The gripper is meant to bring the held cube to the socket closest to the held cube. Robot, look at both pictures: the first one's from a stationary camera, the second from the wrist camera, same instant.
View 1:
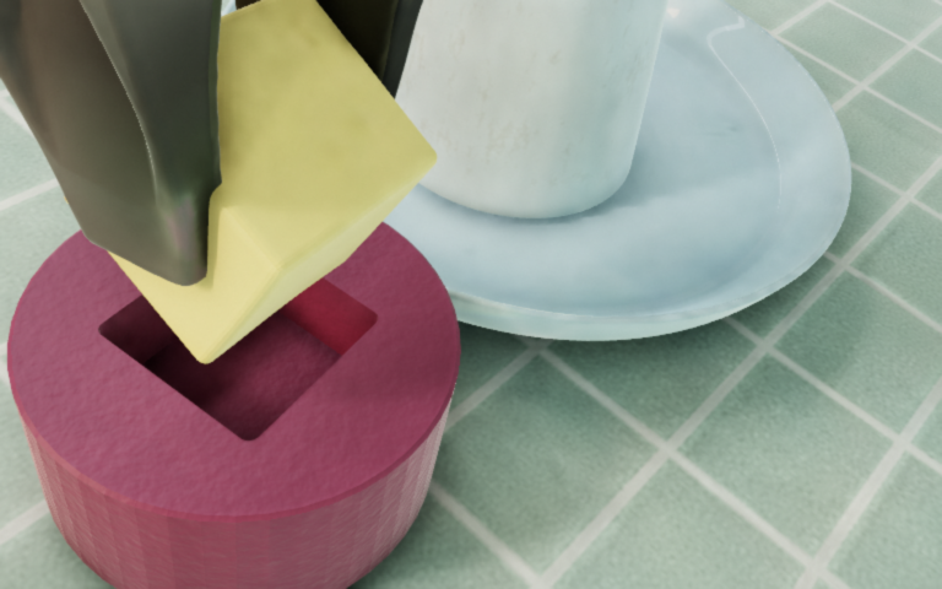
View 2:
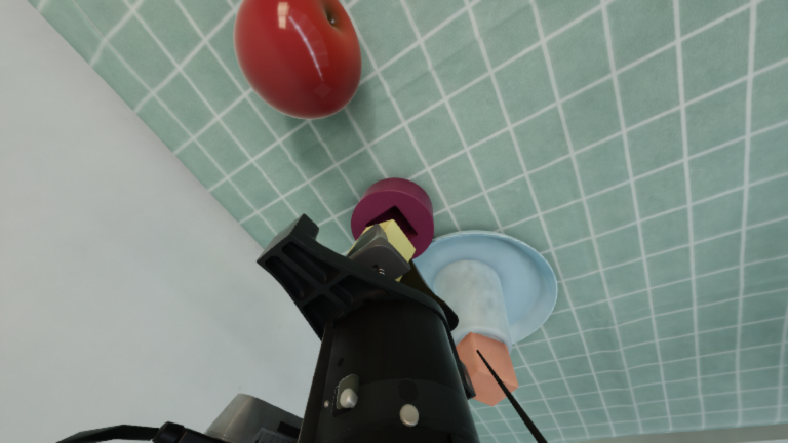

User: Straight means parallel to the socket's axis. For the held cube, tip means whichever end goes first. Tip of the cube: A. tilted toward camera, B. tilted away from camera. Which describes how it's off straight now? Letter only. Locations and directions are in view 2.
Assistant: A
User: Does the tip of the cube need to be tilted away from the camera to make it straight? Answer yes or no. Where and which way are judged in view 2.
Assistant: yes
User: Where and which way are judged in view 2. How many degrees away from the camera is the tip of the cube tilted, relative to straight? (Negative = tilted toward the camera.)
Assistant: -19°
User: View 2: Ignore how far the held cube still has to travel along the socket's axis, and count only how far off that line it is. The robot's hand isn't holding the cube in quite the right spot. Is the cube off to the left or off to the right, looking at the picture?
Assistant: It's off to the right.
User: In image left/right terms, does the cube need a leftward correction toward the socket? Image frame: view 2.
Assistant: Yes
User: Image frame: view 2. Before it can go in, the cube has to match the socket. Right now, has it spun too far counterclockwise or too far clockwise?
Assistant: clockwise
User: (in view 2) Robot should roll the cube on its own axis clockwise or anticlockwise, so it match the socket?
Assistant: anticlockwise
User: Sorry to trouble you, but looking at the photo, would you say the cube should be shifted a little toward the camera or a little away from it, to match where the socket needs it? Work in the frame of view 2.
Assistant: away
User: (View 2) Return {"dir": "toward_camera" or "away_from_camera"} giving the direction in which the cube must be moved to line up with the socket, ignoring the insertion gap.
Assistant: {"dir": "away_from_camera"}
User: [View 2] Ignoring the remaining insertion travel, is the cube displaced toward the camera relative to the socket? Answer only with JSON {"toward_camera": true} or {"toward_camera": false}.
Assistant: {"toward_camera": true}
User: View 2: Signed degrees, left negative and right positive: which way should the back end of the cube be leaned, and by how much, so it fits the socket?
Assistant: +16°
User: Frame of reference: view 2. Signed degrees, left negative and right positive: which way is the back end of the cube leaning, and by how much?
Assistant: -16°
